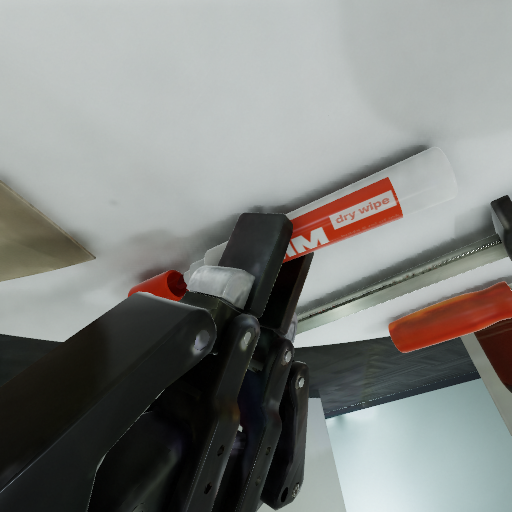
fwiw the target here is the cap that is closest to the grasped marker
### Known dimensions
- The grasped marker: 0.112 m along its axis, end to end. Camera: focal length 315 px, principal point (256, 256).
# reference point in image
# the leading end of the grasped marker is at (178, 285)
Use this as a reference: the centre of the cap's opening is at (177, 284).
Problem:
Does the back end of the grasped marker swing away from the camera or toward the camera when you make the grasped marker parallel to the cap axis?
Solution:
toward
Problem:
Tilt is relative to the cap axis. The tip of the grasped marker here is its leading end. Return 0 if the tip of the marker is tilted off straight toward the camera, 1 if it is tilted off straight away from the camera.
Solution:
0
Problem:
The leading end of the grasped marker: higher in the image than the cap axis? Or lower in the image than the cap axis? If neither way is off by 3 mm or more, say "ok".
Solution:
ok
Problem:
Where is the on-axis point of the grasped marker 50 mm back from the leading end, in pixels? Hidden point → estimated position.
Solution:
(277, 243)
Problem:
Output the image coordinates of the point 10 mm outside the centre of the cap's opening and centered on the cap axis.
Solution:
(193, 276)
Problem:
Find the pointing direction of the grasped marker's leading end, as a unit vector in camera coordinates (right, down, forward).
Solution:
[-0.87, 0.36, 0.34]
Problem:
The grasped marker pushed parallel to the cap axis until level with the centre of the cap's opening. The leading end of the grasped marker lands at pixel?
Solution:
(177, 285)
